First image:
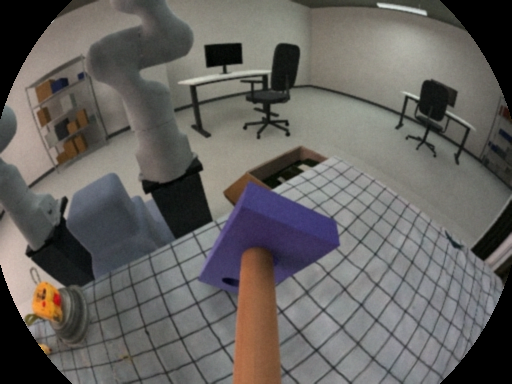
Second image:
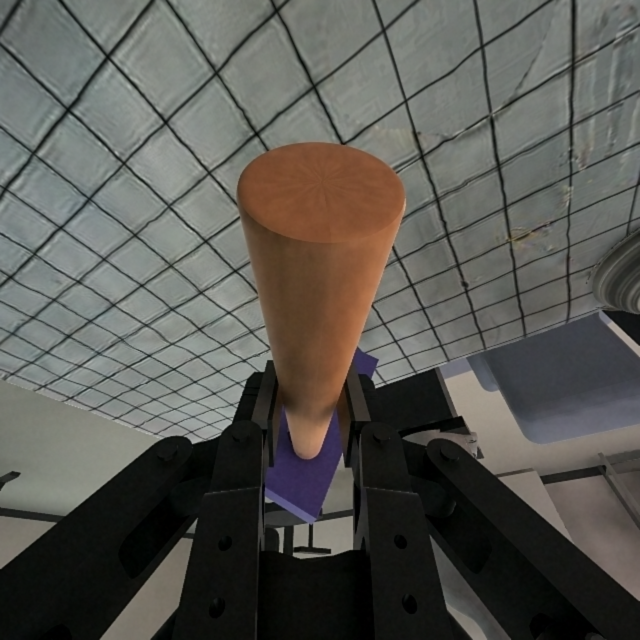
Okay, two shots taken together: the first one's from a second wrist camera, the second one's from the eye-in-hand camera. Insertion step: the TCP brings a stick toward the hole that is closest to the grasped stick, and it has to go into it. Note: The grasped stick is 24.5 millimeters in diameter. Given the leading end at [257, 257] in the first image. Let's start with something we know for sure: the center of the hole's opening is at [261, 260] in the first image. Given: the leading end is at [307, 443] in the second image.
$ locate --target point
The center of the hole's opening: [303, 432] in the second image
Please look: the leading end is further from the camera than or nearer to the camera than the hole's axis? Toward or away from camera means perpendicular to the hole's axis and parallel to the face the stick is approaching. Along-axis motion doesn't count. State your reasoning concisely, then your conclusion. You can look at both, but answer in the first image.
The first image: leading end at [257, 257], hole at [261, 260]
The second image: leading end at [307, 443], hole at [303, 432]
Let g be the gap along the axis, d the offset away from the first image's camera, and s the offset to the right in the first image
s ≈ -4.1 mm
In the first image it looks -2.1 mm out along the axis: 0.89 g + 0.46 d + 0.01 s = -2.1
In the second image it looks -7.5 mm out along the axis: 0.41 g + 0.88 d - 0.22 s = -7.5
Solving: g = 3.5 mm, d = -11.2 mm
Final answer: Nearer
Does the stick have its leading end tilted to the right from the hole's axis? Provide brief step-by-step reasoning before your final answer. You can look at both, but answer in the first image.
Leading end at [257, 257]
50 mm back along its center line: [257, 315]
If it were straight, that would be at [245, 318]
The difference has a component of 10.3 px to the right
At about 1.58 px/mm, that's 10.3 / 1.58 = 6.5 mm
Its back end leans asin(6.5 / 50) = 7° that way, so its leading end points to the left
Final answer: No
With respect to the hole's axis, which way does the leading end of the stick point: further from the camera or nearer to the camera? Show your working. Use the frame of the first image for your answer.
If it were straight, the stick would be seen about 62° from end-on
It's seen about 49° from end-on
Its back end leans 62 - 49 = 13° nearer to the camera, so its leading end points further from the camera
Final answer: Further
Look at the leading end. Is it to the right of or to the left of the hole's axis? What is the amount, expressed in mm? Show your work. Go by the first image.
Leading end at [257, 257], hole at [261, 260]
Gap along the axis ≈ 3.3 mm
Pushed straight in, it lands at [257, 253]
Its miss has a component of 5.0 px to the left
Scale that way ≈ 1.22 px/mm
Offset = 5.0 / 1.22 = 4.1 mm
Final answer: 4.1 mm left
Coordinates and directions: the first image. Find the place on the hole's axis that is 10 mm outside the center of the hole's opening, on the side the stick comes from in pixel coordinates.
[260, 270]
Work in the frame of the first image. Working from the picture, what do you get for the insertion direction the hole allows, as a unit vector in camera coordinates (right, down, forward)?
[0.15, -0.65, 0.74]
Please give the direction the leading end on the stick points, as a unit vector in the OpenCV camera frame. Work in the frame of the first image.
[0.01, -0.48, 0.88]
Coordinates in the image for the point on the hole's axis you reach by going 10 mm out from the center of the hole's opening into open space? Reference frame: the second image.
[305, 427]
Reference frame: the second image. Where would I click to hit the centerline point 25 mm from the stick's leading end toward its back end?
[307, 438]
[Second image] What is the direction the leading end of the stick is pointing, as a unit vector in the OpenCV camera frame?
[-0.05, 0.53, 0.85]
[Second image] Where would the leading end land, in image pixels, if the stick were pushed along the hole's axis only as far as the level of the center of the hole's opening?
[306, 445]
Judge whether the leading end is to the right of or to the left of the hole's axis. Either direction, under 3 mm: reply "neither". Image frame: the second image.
Right
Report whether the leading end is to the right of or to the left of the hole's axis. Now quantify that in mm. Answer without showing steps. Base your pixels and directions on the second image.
7.0 mm right
